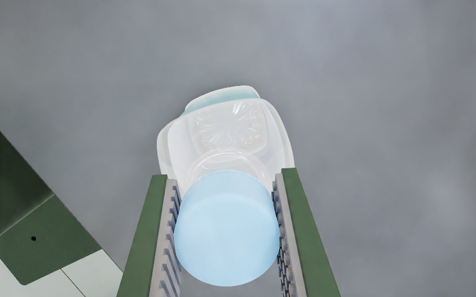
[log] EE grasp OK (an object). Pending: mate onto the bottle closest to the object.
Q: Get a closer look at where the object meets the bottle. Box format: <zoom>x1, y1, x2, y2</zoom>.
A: <zoom>160, 110, 340, 290</zoom>
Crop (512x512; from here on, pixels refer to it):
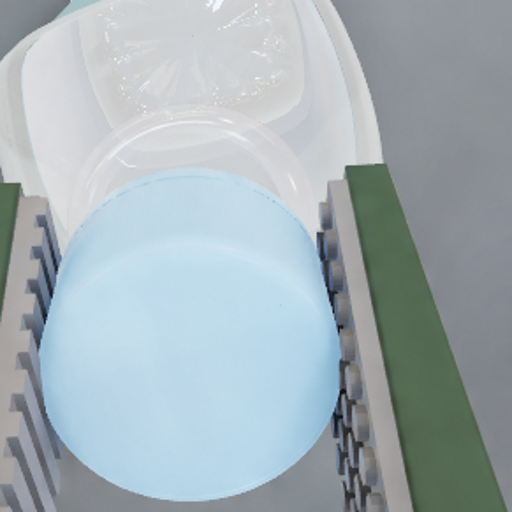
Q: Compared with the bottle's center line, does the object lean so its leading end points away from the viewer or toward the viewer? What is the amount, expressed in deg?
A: 2.8 degrees toward
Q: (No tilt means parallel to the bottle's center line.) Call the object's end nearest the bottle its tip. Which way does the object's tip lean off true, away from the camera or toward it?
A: Toward
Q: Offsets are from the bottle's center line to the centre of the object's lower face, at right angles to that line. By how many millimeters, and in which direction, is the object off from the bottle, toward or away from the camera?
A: 2 mm away from the camera
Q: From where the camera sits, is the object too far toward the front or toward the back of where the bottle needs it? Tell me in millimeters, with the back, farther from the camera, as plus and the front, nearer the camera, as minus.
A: +2 mm
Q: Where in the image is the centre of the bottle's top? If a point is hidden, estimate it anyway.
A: (192, 226)
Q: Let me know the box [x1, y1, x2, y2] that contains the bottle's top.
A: [66, 105, 317, 340]
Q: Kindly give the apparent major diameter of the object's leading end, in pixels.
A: 263
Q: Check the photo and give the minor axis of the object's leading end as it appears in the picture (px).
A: 234
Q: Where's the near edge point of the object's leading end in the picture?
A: (191, 166)
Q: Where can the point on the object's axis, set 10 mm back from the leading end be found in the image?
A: (191, 333)
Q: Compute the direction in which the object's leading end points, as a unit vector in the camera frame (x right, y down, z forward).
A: [-0.03, -0.30, 0.95]
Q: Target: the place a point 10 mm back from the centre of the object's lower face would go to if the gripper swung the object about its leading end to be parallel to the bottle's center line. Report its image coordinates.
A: (191, 329)
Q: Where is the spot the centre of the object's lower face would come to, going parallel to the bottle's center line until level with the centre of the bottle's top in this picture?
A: (191, 242)
